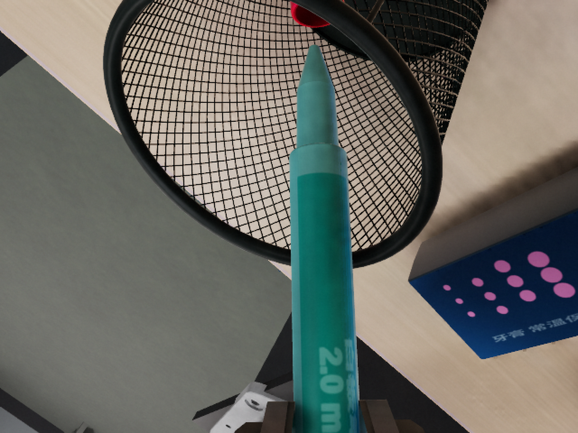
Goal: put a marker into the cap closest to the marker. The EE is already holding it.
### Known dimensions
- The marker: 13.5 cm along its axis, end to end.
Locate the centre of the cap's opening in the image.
(318,11)

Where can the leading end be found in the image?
(314,46)

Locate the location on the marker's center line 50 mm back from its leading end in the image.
(319,204)

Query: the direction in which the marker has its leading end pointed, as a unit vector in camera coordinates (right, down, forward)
[-0.02, -0.95, 0.32]

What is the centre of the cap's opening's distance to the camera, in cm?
19.8 cm

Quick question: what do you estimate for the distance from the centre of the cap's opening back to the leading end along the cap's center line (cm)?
1.24 cm

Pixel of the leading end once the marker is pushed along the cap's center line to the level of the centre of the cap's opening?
(310,12)

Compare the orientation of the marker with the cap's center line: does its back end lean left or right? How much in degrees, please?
Left, 4°

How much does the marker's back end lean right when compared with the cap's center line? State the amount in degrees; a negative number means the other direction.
-4

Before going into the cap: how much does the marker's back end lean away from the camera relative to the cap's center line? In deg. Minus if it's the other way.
0

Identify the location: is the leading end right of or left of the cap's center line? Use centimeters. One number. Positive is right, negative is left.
-0.24

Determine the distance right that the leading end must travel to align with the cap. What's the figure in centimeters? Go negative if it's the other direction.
0.24
